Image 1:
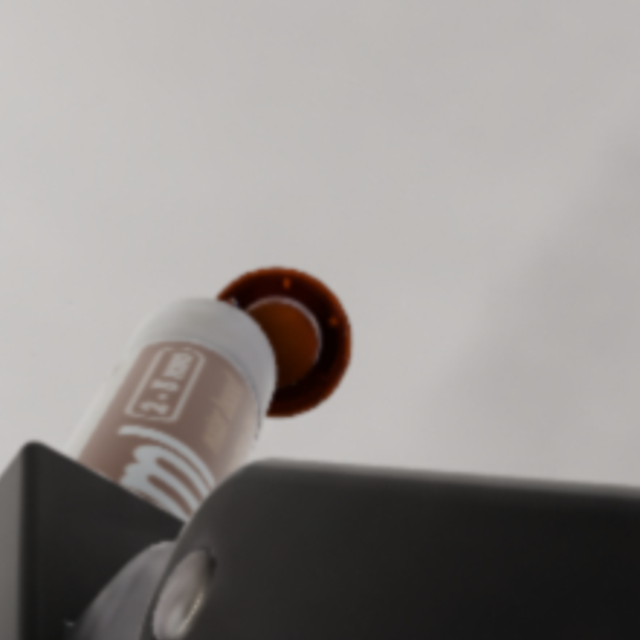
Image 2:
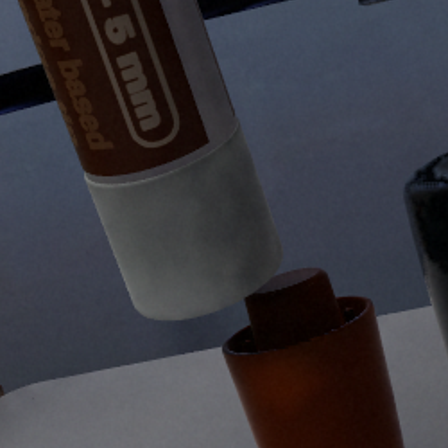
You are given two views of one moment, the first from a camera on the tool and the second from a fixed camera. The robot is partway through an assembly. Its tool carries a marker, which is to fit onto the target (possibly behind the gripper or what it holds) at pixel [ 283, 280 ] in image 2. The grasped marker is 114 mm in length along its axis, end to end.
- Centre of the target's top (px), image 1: (275, 345)
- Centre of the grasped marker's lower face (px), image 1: (201, 369)
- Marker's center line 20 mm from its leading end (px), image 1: (173, 426)
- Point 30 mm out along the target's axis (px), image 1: (269, 359)
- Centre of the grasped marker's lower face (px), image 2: (209, 277)
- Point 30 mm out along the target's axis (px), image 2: (209, 29)
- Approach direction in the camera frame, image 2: [0.28, 0.96, 0.03]
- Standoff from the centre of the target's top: 3.7 mm
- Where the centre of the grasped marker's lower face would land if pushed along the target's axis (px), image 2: (218, 308)
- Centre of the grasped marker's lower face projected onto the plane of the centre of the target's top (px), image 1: (202, 367)
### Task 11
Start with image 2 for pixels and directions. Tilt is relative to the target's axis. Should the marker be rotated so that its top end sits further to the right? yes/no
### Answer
yes
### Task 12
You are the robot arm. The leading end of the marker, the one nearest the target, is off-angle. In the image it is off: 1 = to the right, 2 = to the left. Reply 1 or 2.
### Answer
1
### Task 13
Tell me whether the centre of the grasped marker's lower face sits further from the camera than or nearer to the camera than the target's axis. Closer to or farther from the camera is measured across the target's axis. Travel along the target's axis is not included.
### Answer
Nearer
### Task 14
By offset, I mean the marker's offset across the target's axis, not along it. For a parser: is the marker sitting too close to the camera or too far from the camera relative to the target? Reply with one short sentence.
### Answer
It is too close to the camera.
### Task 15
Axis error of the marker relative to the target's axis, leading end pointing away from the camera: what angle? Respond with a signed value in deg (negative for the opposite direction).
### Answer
+14.8
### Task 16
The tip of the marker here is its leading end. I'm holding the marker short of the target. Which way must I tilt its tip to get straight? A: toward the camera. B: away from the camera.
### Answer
A
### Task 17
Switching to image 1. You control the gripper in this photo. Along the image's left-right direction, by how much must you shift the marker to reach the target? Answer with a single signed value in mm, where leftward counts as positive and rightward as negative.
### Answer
-8.5 mm
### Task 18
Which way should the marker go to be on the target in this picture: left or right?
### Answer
right
